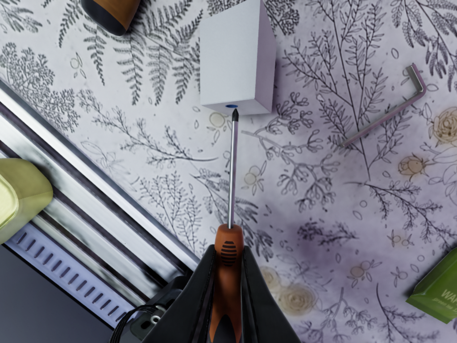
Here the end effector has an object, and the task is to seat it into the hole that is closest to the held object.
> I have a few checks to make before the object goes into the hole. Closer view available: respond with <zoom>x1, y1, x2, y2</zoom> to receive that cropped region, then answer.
<zoom>170, 60, 270, 160</zoom>
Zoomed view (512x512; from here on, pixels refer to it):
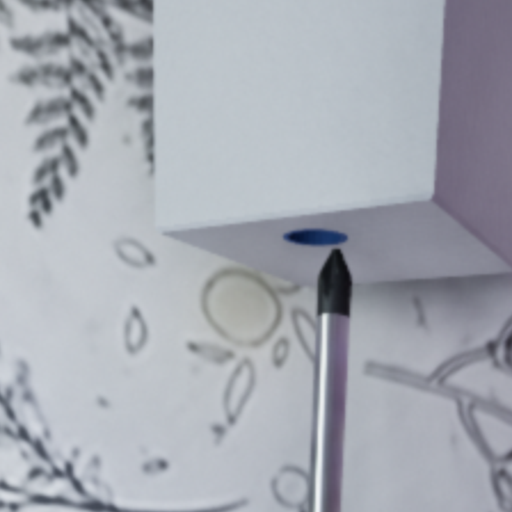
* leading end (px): [336, 250]
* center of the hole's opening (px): [315, 237]
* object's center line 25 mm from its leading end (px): [325, 468]
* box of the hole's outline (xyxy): [288, 230, 342, 244]
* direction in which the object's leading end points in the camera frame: [0.05, -1.00, -0.06]
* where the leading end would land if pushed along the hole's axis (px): [337, 229]

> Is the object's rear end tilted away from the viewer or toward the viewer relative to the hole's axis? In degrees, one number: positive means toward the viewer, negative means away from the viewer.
7

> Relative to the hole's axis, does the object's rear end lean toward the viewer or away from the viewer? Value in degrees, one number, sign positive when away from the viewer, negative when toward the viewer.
-7

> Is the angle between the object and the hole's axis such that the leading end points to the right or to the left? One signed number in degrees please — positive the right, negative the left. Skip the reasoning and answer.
1

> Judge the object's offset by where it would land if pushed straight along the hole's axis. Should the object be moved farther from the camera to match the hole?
Yes

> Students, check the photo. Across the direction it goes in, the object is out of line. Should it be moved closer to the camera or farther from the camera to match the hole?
Farther
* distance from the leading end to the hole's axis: 4.9 mm
